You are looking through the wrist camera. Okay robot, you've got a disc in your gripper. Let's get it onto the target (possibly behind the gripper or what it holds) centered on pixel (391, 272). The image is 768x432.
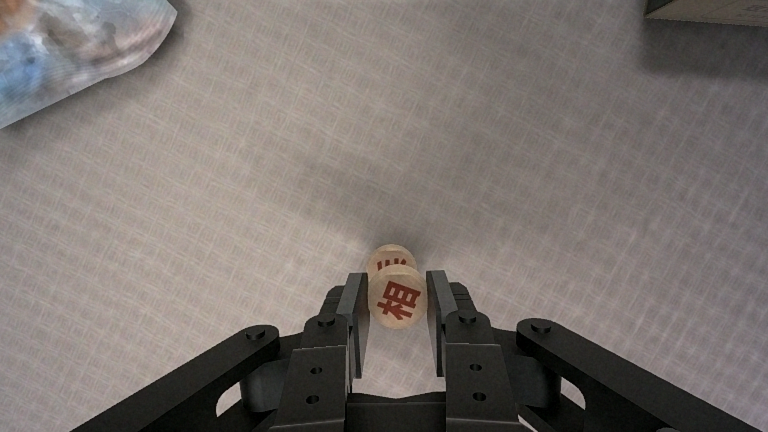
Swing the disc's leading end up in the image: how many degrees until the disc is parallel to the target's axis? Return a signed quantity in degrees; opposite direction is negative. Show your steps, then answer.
Leading end at (397,290)
10 mm back along its center line: (397,301)
If it were straight, that would be at (398,298)
The difference has a component of 2.6 px down in the image
At about 2.56 px/mm, that's 2.6 / 2.56 = 1.0 mm
Its rear end leans asin(1.0 / 10) = 6° that way, so its leading end points up in the image
So: -6

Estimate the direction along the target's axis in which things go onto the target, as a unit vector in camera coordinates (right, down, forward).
[0.02, -0.12, 0.99]

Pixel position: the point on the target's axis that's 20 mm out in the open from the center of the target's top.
(391,284)

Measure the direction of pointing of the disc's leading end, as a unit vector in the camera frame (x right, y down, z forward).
[0.03, -0.22, 0.98]

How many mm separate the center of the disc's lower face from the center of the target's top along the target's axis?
Hard to tell when looking along the axis: about 25 to 45 mm. A look from the side would help.

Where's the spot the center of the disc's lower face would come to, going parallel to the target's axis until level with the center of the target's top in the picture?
(396,272)

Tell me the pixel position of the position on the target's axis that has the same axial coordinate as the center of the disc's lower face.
(391,290)

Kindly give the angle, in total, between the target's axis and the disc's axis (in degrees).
6°
